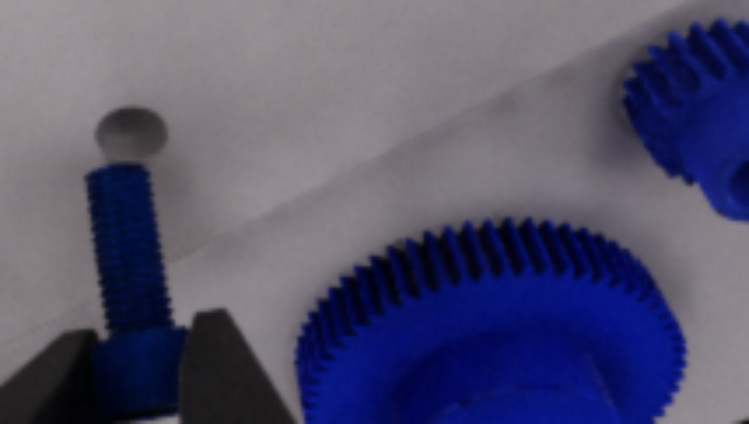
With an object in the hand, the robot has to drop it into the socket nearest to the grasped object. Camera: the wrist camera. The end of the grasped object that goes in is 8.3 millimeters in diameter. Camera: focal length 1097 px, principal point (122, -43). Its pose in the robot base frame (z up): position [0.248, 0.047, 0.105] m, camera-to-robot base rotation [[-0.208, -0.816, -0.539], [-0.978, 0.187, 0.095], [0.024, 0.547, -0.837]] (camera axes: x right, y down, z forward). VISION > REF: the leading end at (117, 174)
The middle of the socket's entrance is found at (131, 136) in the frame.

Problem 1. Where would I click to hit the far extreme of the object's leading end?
(115, 184)

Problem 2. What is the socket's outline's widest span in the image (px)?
71

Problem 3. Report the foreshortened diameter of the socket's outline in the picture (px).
53

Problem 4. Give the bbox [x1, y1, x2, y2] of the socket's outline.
[96, 109, 167, 162]

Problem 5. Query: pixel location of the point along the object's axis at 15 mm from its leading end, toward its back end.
(136, 295)

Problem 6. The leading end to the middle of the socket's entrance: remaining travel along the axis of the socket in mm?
7 mm

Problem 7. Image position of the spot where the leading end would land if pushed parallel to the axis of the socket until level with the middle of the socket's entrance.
(116, 137)

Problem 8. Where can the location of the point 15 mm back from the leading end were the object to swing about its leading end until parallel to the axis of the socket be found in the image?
(119, 268)

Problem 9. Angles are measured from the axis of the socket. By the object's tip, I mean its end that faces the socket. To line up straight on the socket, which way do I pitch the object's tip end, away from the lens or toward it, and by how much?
Away from the lens, 27°

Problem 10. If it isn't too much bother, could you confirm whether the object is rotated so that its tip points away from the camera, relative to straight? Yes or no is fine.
No

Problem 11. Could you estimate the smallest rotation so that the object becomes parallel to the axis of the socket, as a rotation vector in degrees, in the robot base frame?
[-2, 28, 0]

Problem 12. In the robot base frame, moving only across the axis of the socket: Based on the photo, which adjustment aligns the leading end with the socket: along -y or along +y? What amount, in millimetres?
2 mm -y

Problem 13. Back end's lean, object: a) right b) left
a

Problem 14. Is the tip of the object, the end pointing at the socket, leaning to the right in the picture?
No

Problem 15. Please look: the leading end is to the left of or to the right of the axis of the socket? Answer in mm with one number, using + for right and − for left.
-2

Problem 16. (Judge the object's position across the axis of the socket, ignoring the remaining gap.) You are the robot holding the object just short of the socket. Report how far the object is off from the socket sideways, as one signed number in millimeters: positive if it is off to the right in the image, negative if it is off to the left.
-2 mm

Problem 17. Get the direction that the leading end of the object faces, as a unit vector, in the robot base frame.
[0.47, 0.03, -0.88]
